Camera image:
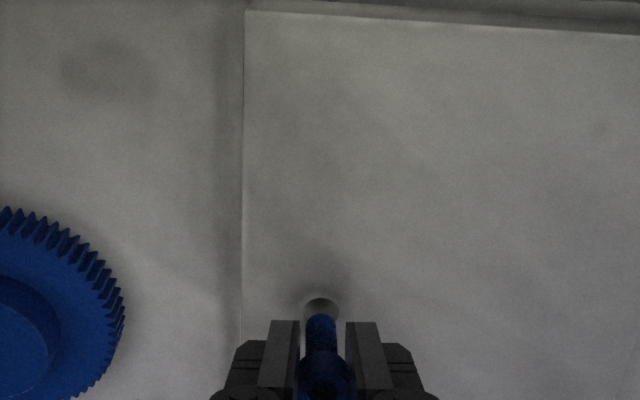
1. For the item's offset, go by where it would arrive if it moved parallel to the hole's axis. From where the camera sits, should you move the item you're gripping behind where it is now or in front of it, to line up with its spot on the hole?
In front
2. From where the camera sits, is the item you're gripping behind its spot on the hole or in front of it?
Behind
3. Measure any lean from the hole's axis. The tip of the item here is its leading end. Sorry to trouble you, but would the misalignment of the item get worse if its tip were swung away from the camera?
Yes
